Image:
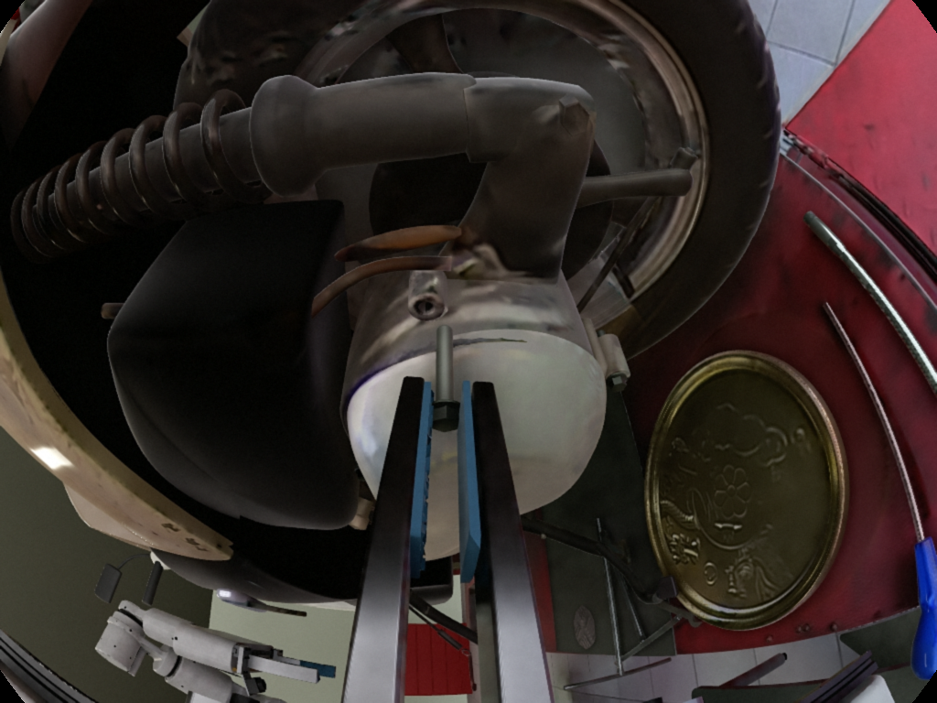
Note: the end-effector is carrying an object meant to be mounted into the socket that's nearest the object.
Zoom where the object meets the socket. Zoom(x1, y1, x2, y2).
zoom(390, 280, 520, 410)
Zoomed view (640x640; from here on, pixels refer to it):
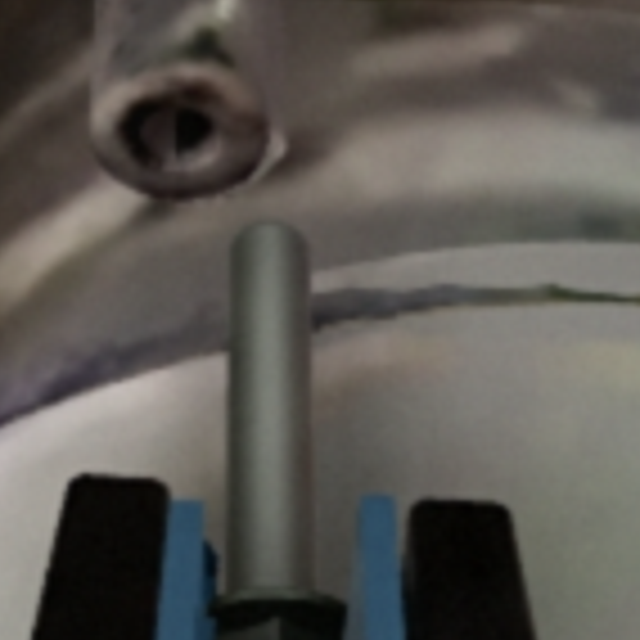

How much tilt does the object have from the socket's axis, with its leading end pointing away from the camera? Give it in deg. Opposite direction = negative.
0

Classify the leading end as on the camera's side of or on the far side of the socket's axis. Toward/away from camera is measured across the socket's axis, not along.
Camera's side

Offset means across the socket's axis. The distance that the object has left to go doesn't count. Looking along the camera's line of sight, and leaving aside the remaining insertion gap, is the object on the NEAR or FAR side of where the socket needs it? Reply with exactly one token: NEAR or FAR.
NEAR

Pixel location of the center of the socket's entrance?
(179, 140)

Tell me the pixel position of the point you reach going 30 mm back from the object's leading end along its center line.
(271, 584)

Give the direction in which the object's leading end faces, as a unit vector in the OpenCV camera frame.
[-0.04, -0.77, 0.64]

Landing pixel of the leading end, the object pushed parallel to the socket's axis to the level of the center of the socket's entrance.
(267, 101)
